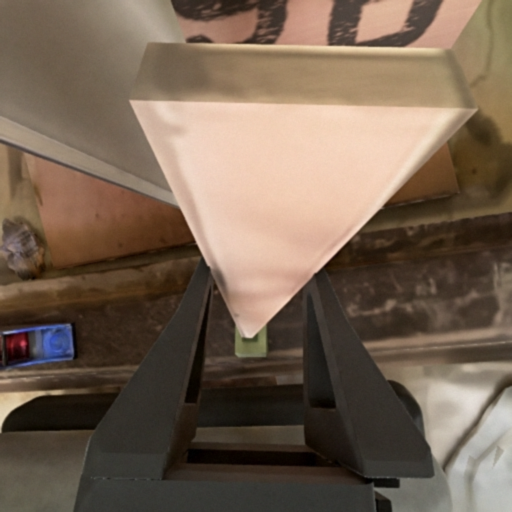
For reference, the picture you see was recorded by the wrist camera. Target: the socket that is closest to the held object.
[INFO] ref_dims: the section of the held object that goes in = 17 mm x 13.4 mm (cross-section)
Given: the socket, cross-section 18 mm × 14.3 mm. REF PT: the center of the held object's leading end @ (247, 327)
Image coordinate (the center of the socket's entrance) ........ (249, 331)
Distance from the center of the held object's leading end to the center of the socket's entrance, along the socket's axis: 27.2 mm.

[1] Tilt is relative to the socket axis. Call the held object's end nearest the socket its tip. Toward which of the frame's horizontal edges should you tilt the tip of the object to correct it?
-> Toward the top edge
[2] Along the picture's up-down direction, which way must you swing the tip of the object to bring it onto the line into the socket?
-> Upward
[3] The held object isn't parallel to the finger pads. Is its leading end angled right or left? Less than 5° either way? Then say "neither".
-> neither
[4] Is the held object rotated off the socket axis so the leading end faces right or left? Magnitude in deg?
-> 5° left
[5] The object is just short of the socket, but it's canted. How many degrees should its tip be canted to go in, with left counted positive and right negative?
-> -5°
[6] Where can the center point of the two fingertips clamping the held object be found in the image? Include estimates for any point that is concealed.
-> (261, 255)
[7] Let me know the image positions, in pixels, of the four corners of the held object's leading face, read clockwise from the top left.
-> (242, 316), (253, 317), (252, 337), (241, 337)
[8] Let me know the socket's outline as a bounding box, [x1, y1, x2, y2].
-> [241, 321, 257, 342]
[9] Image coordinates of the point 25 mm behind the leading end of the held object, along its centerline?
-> (248, 319)
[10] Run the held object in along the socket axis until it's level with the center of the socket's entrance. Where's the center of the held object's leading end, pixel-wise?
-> (248, 332)
